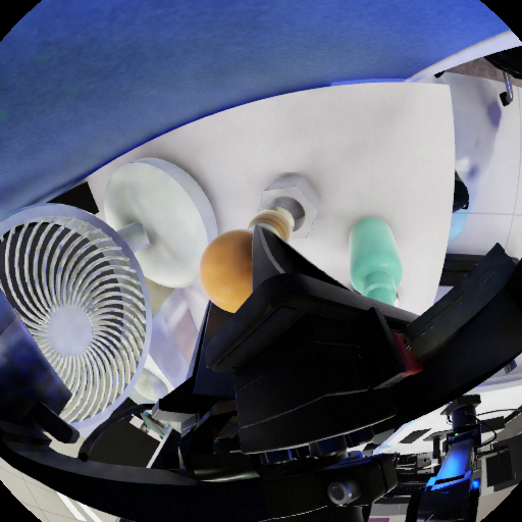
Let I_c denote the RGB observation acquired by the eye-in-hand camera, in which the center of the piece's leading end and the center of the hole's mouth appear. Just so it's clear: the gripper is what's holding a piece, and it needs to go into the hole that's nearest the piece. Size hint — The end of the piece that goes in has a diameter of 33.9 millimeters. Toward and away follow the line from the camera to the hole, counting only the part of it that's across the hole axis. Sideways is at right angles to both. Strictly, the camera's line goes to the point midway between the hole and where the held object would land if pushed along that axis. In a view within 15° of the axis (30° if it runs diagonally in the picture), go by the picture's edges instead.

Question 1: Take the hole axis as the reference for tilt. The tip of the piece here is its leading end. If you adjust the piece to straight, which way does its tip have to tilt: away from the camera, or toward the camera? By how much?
Toward the camera, 7 degrees

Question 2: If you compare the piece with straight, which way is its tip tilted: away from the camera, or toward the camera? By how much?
Away from the camera, 7 degrees

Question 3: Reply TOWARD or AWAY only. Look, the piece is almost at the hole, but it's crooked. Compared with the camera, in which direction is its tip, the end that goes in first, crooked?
AWAY

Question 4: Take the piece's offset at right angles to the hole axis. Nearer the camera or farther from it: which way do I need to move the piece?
Nearer the camera.

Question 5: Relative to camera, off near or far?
Far

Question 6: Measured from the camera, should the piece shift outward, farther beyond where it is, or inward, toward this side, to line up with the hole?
Inward

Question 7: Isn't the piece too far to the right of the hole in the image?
No

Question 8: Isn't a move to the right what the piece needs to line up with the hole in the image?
Yes
